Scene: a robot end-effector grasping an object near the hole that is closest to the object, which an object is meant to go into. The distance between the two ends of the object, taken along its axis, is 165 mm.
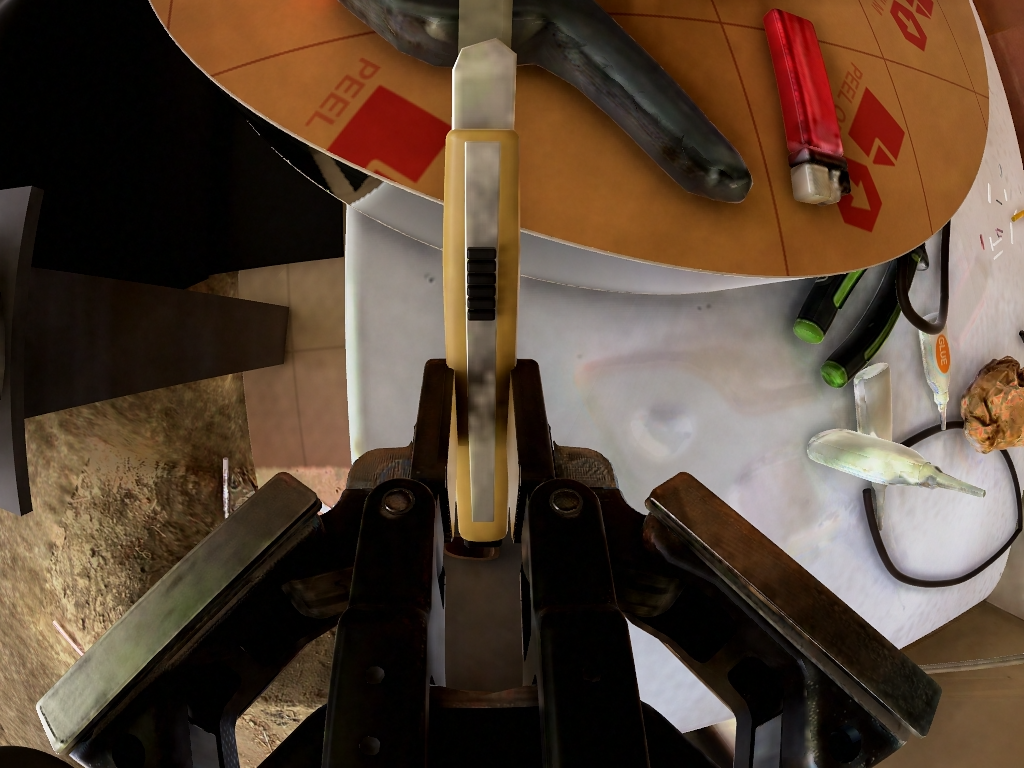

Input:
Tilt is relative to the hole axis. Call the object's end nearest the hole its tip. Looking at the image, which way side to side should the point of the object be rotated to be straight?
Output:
Left
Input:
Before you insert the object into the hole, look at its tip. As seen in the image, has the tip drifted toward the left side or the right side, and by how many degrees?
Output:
The right side, 7 degrees
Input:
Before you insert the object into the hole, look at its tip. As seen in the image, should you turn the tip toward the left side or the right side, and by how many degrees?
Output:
The left side, 7 degrees
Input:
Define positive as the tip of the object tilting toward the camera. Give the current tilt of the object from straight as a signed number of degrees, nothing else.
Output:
-14
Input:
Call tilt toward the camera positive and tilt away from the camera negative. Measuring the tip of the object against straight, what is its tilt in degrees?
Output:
-14°
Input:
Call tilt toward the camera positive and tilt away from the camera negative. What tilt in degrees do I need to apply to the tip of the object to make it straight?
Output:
+14°
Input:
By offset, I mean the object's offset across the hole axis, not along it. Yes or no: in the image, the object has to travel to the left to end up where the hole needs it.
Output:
Yes
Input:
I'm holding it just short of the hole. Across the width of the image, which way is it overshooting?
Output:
To the right.
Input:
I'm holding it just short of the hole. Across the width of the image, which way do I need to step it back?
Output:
To the left.
